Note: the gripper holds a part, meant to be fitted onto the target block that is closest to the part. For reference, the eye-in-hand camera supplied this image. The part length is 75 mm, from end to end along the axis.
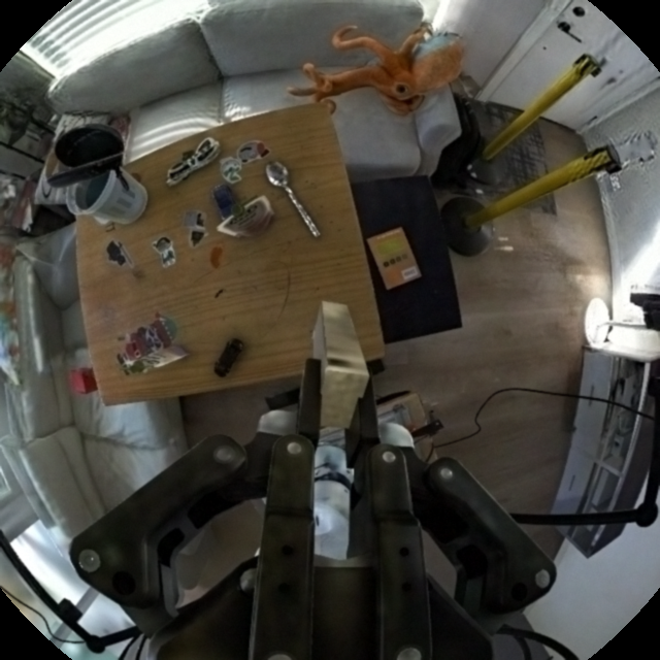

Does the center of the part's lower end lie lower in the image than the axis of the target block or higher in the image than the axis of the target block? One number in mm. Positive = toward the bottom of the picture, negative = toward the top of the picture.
0

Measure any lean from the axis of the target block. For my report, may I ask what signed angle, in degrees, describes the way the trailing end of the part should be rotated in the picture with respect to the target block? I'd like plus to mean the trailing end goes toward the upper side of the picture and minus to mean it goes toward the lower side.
+19°

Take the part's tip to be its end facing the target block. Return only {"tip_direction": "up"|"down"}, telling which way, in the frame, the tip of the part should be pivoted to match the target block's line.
{"tip_direction": "down"}

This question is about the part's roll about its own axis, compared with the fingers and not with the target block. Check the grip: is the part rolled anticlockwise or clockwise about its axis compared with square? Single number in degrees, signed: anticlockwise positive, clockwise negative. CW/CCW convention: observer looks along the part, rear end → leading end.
-1

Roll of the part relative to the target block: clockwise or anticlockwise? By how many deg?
Anticlockwise, 5°

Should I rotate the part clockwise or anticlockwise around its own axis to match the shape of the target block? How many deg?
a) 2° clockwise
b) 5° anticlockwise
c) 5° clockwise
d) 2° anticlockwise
c

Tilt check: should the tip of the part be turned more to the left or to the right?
right

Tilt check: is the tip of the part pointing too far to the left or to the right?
left
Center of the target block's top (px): (329, 322)
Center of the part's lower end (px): (329, 322)
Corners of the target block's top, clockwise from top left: (322, 298), (347, 305), (335, 345), (311, 338)
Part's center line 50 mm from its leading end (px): (335, 367)
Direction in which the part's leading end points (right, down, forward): [-0.05, -0.40, 0.91]
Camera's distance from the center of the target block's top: 17.2 cm

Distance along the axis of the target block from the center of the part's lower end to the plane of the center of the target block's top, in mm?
Can't tell exactly from nearly end-on: probably 0 to 18 mm. A look from the side would settle it.
